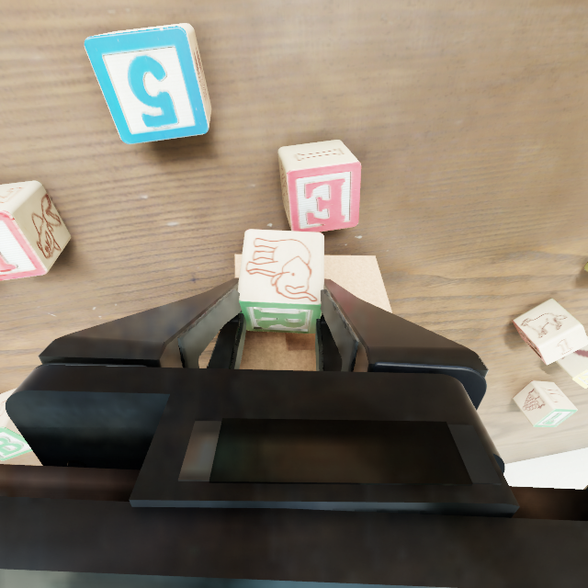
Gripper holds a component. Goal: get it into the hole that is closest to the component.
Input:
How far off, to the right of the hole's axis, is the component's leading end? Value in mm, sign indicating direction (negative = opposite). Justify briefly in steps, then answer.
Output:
Leading end at (283, 300), hole at (316, 318)
Gap along the axis ≈ 9.9 mm
Pushed straight in, it lands at (280, 311)
Its miss has a component of 36.8 px left
Scale that way ≈ 2.19 px/mm
Offset = 36.8 / 2.19 = 16.8 mm
Answer: -16.8
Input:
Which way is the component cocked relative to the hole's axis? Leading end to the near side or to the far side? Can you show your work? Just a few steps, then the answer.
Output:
If it were straight, the component would be seen about 33° from end-on
It's seen about 25° from end-on
Its rear end leans 33 - 25 = 8° to the near side, so its leading end points to the far side
Answer: far side
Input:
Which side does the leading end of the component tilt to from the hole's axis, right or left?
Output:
right
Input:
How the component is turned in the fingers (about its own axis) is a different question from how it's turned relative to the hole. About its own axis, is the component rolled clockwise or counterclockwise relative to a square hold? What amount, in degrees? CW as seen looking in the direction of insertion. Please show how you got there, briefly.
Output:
Across its leading end, its midline runs from (249, 298) to (317, 301)
Square in the fingers, that would run from (248, 298) to (317, 301)
So it's rolled about 0°
Answer: 0°
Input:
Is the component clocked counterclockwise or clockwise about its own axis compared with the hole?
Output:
clockwise
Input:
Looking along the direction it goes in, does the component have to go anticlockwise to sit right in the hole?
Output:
Yes
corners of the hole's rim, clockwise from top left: (280, 290), (342, 289), (355, 347), (287, 350)
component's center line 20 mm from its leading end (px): (282, 278)
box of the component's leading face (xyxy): [245, 268, 317, 334]
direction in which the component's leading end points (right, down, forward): [-0.02, 0.43, 0.90]
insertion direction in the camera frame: [-0.15, 0.54, 0.83]
